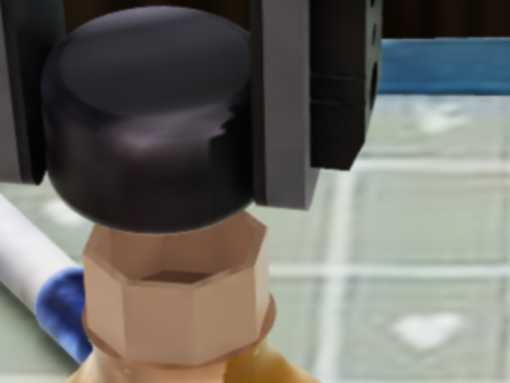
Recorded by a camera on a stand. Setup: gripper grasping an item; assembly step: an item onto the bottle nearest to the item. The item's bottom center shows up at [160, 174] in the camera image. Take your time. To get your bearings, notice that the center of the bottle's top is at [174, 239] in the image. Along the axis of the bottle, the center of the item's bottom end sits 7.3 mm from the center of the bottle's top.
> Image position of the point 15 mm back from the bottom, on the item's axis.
[157, 79]

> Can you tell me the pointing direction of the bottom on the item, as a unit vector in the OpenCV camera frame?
[0.02, 0.80, 0.60]

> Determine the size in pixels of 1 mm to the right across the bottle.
7.6

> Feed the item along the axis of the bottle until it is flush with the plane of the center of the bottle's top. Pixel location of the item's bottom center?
[163, 221]

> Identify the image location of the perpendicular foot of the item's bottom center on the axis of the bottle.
[171, 192]

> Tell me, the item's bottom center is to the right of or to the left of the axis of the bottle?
Left

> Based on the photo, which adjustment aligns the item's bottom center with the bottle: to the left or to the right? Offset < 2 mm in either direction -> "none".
none

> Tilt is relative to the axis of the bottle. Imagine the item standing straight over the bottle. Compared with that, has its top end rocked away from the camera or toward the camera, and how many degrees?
Toward the camera, 4 degrees.

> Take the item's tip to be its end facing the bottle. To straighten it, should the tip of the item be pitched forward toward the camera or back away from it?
The tip should be pitched forward toward the camera.

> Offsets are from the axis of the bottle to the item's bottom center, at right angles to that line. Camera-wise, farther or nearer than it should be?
Farther
